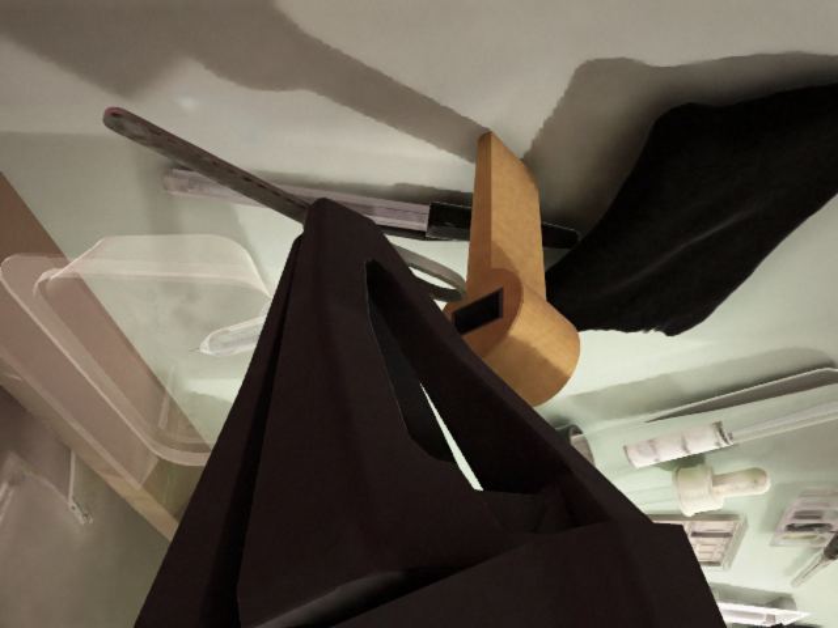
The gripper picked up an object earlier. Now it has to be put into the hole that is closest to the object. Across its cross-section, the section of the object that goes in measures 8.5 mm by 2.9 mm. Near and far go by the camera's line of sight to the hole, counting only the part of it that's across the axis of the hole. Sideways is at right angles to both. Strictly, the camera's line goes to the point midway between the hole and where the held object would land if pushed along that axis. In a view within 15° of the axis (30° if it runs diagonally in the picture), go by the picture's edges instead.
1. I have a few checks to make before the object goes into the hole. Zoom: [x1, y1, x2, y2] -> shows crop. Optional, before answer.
[400, 210, 540, 350]
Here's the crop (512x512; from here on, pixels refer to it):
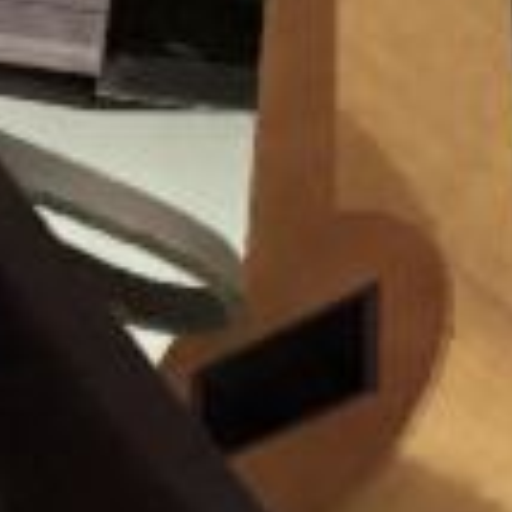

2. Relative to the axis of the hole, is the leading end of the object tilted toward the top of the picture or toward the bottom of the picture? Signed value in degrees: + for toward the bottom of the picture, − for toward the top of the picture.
-9

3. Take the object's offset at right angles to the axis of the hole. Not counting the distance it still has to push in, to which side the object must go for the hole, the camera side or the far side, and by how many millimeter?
To the camera side, 3.0 mm.

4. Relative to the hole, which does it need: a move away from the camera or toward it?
toward

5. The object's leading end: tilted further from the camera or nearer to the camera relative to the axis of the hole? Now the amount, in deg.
10° further

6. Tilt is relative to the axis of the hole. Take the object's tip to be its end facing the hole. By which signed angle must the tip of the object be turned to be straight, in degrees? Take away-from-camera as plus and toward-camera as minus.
-10°
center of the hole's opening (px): (281, 380)
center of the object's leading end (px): (227, 307)
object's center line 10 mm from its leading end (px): (119, 253)
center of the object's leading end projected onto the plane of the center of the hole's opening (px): (273, 344)
